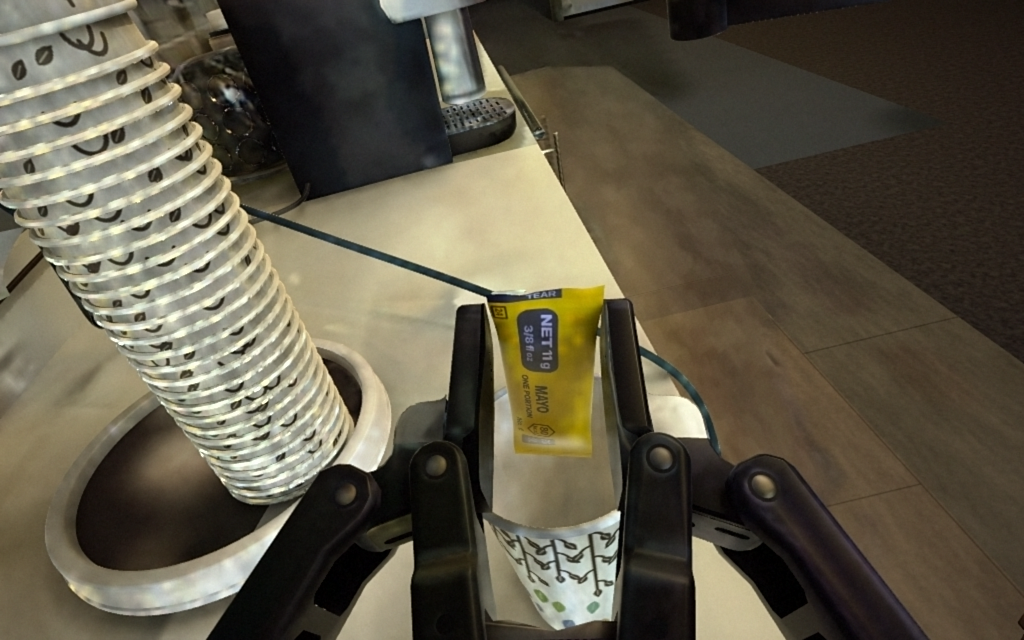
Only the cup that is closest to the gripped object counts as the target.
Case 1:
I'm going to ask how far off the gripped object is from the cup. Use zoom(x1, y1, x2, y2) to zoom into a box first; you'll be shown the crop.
zoom(220, 40, 820, 640)
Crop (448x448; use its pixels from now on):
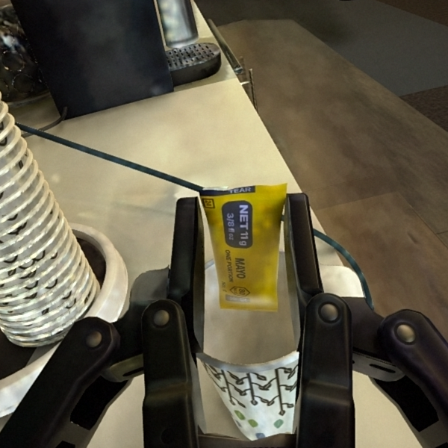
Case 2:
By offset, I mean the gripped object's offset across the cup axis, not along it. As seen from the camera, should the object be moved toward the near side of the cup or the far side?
far
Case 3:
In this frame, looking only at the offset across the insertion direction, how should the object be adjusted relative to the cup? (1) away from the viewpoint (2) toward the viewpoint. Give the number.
1
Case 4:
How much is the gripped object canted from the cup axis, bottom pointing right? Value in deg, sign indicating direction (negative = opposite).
-4
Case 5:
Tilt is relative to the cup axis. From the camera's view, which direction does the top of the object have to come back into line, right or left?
Left
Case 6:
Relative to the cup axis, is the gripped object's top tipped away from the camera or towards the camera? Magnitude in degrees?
towards, 17°
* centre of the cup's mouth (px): (251, 299)
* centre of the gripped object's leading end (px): (248, 309)
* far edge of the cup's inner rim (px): (240, 251)
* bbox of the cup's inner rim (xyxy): [180, 249, 326, 364]
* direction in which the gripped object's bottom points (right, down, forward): [0.08, 0.60, 0.80]
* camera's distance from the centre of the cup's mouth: 24.6 cm
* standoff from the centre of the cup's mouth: 1.23 cm
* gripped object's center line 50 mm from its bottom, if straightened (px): (232, 236)
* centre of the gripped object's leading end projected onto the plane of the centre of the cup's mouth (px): (251, 325)
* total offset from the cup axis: 1.78 cm
